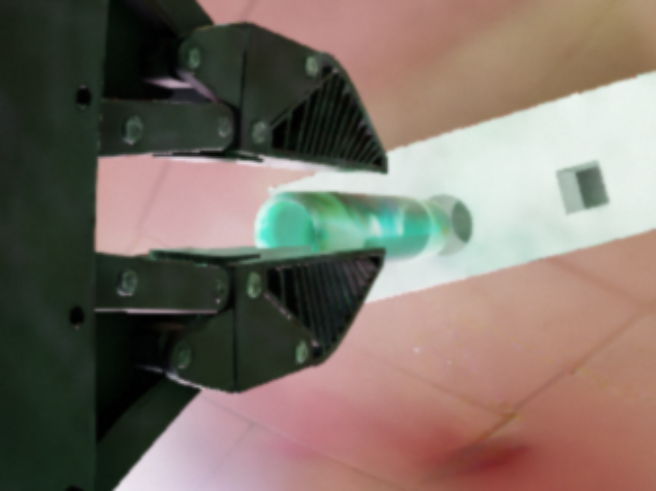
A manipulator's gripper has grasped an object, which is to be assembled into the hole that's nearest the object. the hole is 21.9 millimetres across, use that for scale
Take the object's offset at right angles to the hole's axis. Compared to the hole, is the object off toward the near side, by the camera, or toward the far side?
Toward the far side, 3.8 mm.
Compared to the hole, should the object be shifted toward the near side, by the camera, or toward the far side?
Toward the near side, 3.8 mm.
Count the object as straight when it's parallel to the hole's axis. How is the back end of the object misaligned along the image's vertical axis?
Tilted up
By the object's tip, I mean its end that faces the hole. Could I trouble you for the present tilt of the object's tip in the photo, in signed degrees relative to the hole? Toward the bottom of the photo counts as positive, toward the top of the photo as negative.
+3°
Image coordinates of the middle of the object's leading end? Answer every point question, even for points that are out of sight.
(425, 228)
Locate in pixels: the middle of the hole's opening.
(443, 225)
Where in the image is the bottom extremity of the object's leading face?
(430, 256)
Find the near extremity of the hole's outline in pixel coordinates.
(472, 220)
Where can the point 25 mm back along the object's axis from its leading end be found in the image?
(397, 229)
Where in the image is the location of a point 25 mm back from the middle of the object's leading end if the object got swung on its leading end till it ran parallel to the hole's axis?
(397, 232)
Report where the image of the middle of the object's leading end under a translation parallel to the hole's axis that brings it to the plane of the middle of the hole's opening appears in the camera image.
(433, 226)
